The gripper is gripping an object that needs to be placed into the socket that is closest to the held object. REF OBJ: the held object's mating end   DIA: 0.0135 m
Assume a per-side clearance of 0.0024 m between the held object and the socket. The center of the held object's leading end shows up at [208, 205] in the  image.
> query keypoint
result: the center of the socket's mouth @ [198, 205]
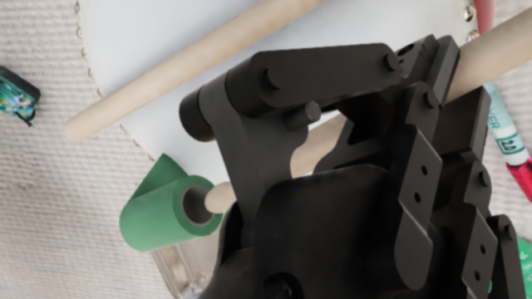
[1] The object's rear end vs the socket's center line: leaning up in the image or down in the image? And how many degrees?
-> Up, 7 degrees
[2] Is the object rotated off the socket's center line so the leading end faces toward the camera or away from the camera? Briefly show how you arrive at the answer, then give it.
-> If it were straight, the object would be seen about 38° from end-on
It's seen about 51° from end-on
Its rear end leans 51 - 38 = 13° away from the camera, so its leading end points toward the camera
Final answer: Toward
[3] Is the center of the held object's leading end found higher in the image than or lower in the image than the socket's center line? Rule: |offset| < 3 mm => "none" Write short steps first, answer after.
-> Leading end at [208, 205], socket at [198, 205]
Gap along the axis ≈ 9.0 mm
Pushed straight in, it lands at [197, 209]
Its miss has a component of 3.7 px down in the image
Scale that way ≈ 2.06 px/mm
Offset = 3.7 / 2.06 = 1.8 mm
Final answer: none
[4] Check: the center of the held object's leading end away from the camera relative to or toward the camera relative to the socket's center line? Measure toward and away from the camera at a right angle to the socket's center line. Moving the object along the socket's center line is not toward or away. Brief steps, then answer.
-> Leading end at [208, 205], socket at [198, 205]
Gap along the axis ≈ 9.0 mm
Pushed straight in, it lands at [197, 209]
Its miss has a component of 2.7 px toward the camera
Scale that way ≈ 1.66 px/mm
Offset = 2.7 / 1.66 = 1.6 mm
Final answer: Toward
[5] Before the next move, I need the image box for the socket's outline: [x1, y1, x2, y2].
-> [182, 186, 213, 223]
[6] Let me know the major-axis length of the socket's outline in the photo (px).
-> 38 px
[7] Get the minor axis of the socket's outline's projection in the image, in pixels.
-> 30 px
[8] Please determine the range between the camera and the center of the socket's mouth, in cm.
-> 25.7 cm
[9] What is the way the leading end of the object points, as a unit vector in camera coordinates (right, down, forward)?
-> [-0.75, 0.43, 0.50]
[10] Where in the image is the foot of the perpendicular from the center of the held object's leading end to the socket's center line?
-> [209, 201]
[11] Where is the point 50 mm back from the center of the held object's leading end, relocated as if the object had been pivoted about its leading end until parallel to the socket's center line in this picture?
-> [281, 180]
